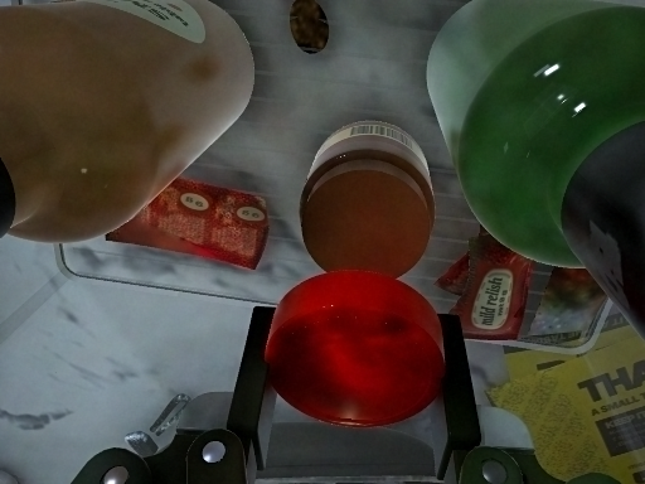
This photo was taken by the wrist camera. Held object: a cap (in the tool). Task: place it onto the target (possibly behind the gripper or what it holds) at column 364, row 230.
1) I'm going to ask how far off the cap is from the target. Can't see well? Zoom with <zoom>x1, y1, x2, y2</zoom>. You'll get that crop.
<zoom>180, 40, 540, 400</zoom>
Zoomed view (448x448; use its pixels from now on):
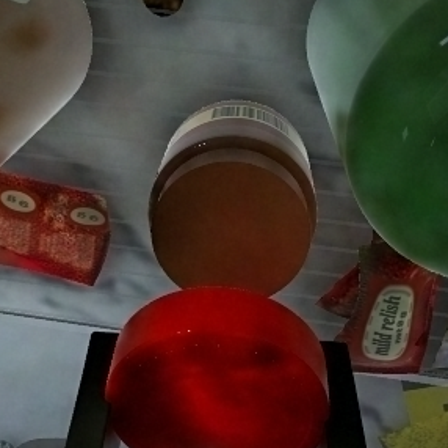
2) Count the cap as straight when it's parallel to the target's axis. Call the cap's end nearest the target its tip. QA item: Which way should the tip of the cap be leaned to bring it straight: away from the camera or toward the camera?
The tip should be leaned 8° away from the camera.
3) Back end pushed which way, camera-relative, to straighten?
Toward the camera.
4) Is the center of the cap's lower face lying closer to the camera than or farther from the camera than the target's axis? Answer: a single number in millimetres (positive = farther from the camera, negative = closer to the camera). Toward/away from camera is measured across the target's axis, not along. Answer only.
14
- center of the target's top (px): [229, 237]
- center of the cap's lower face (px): [218, 368]
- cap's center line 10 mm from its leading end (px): [215, 404]
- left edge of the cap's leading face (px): [114, 358]
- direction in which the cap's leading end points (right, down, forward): [0.11, -0.57, 0.81]
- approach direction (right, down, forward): [0.11, -0.46, 0.88]
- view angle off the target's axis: 26°
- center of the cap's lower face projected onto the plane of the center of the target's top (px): [225, 286]
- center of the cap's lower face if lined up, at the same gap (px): [222, 312]
